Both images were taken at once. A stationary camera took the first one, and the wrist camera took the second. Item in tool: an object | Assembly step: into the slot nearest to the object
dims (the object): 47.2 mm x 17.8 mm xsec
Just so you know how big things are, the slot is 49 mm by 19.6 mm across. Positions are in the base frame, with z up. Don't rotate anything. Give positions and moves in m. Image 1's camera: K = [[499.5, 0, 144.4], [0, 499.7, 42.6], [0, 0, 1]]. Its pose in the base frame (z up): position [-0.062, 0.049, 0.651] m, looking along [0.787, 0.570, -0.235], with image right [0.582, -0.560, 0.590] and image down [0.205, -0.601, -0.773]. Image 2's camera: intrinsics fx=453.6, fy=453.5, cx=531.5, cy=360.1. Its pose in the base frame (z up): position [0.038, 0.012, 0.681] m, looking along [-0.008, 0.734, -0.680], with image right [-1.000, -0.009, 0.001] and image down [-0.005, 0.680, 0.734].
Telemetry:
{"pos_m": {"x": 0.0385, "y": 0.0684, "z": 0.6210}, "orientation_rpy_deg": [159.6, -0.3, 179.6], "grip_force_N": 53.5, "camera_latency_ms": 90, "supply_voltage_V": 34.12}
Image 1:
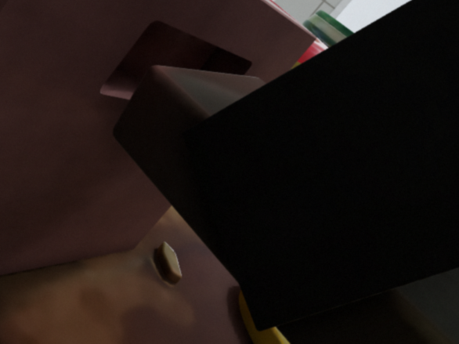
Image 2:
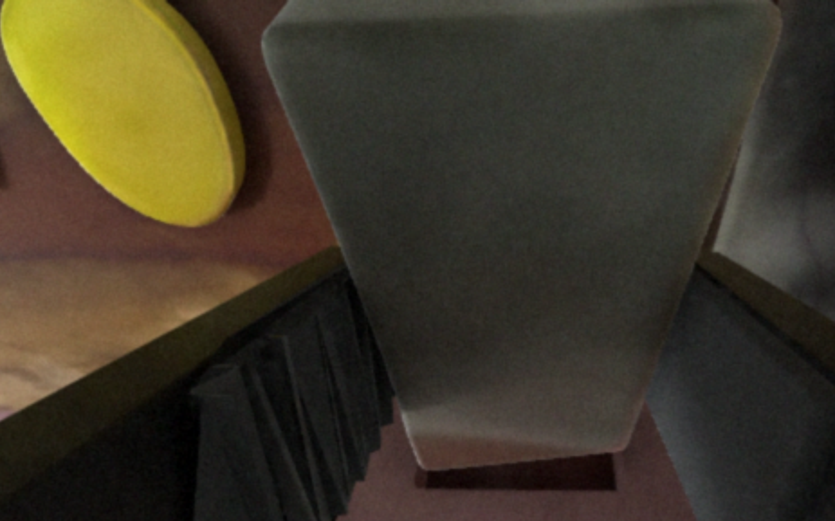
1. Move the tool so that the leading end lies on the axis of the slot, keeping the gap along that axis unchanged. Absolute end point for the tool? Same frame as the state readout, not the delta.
{"x": 0.0385, "y": 0.0684, "z": 0.6241}
